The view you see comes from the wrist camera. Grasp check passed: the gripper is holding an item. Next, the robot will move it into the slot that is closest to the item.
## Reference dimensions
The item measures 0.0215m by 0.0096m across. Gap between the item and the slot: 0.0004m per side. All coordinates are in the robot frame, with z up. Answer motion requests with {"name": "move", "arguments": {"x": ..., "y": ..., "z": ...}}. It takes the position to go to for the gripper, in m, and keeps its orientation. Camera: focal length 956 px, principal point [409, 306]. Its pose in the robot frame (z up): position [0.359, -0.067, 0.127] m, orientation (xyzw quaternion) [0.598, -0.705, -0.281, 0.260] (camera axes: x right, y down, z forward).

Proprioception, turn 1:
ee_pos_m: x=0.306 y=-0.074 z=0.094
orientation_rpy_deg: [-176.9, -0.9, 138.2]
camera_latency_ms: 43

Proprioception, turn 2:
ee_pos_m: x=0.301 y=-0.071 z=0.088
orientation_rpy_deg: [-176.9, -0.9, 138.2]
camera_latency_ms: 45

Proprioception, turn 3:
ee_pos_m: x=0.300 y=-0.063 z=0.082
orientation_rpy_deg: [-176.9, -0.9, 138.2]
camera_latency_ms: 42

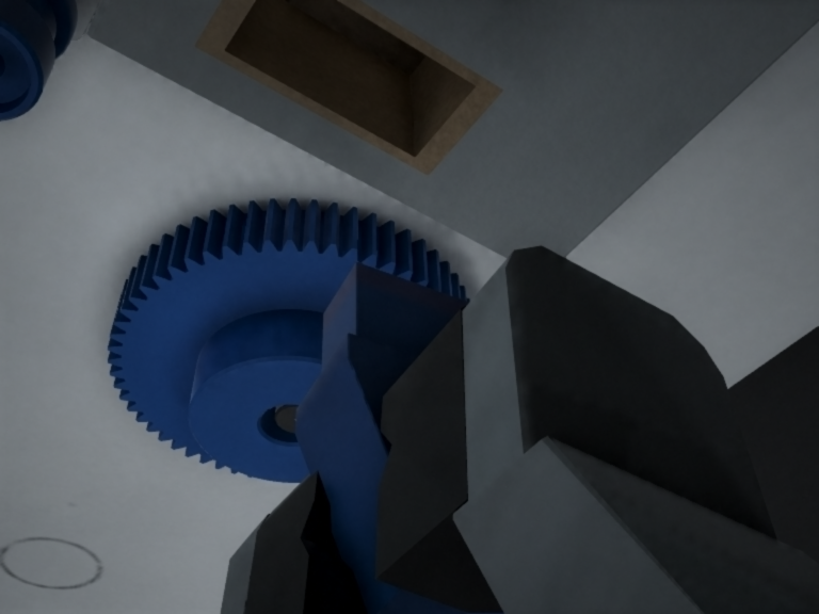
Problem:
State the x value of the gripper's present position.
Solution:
0.300 m
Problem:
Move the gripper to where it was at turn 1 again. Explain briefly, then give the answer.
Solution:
Now at x=0.300 y=-0.063 z=0.082
Move by x=0.006 y=-0.011 z=0.012
x: 0.300 + 0.006 = 0.306
y: -0.063 - 0.011 = -0.074
z: 0.082 + 0.012 = 0.094
Answer: {"name": "move", "arguments": {"x": 0.306, "y": -0.074, "z": 0.094}}
